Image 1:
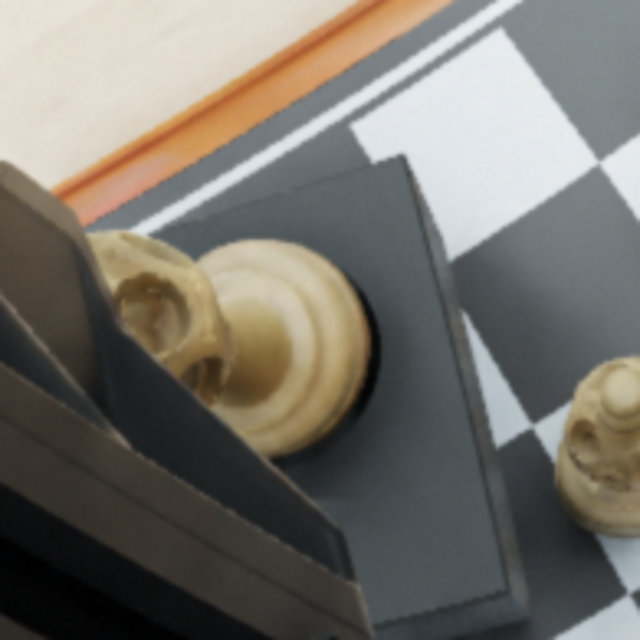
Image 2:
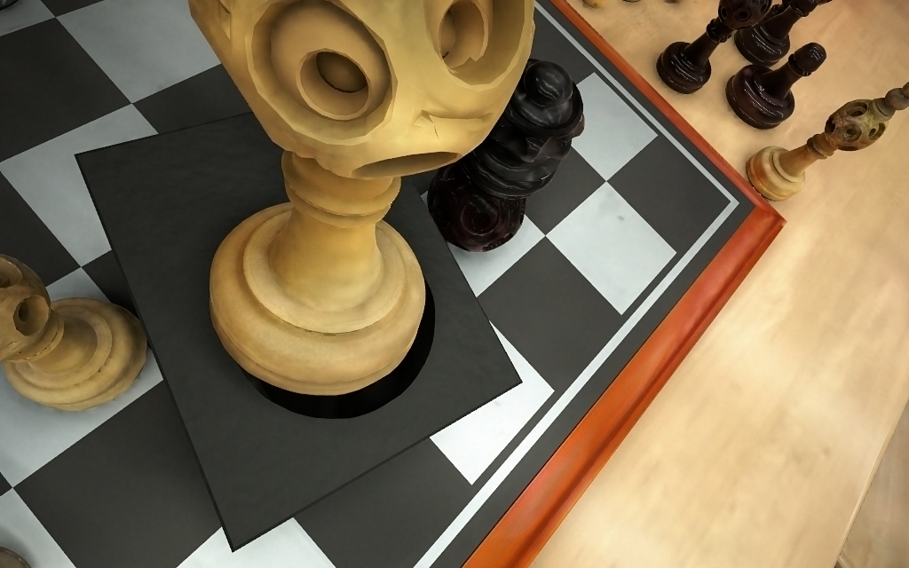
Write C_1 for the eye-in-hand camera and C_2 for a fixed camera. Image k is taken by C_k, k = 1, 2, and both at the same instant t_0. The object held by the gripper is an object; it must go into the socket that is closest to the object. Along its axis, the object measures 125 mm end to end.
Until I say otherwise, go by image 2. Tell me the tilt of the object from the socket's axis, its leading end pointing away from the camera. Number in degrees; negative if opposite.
-15.7

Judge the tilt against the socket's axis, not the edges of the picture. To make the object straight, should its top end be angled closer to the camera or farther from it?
It should be angled closer to the camera.

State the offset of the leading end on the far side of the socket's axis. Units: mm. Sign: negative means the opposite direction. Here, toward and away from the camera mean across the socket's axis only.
0.0

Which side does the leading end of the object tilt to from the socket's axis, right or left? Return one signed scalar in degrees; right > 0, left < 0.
-5.8

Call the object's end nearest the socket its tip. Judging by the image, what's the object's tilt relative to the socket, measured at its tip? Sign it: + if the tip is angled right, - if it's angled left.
-5.8°
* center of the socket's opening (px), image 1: (263, 359)
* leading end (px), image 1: (268, 350)
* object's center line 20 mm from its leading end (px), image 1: (215, 348)
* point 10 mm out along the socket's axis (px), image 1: (248, 344)
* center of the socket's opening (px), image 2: (338, 313)
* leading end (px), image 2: (323, 302)
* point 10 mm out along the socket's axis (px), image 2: (339, 299)
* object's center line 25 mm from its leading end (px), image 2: (341, 210)
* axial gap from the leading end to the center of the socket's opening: 7.6 mm
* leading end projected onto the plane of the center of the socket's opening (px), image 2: (323, 313)
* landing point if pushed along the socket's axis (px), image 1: (279, 361)

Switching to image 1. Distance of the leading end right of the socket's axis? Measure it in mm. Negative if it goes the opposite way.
2.7

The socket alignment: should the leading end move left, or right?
left
